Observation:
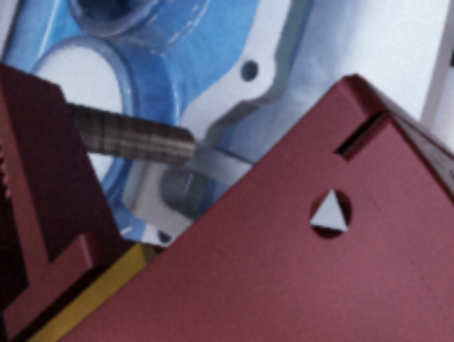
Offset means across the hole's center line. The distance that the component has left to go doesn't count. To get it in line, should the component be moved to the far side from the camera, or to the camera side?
To the camera side, 6.2 mm.

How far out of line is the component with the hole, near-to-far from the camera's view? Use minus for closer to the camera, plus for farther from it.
+6.2 mm

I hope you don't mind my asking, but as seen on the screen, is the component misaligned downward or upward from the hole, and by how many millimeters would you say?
Upward, 19.5 mm
